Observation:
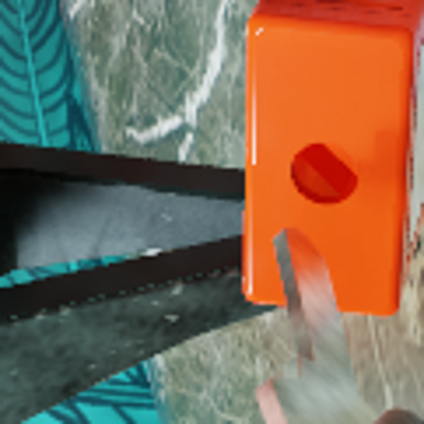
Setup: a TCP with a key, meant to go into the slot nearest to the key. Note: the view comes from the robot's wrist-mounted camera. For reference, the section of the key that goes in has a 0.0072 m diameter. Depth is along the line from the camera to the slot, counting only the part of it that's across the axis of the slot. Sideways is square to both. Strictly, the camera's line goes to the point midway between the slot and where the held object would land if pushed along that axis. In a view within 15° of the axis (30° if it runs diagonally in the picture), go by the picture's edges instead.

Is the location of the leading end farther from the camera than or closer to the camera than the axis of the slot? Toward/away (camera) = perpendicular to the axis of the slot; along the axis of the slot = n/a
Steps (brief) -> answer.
Leading end at [296, 237], slot at [324, 173]
Gap along the axis ≈ 11.5 mm
Pushed straight in, it lands at [312, 195]
Its miss has a component of 24.4 px farther from the camera
Scale that way ≈ 7.3 px/mm
Offset = 24.4 / 7.3 = 3.3 mm
Final answer: Farther
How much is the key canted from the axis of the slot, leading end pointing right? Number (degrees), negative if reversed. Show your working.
Leading end at [296, 237]
30 mm back along its center line: [331, 392]
If it were straight, that would be at [246, 365]
The difference has a component of 89.1 px right
At about 9.53 px/mm, that's 89.1 / 9.53 = 9.3 mm
Its rear end leans asin(9.3 / 30) = 18° that way, so its leading end points left
Final answer: -18
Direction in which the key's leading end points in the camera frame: [-0.19, -0.57, 0.80]
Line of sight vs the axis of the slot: 27°
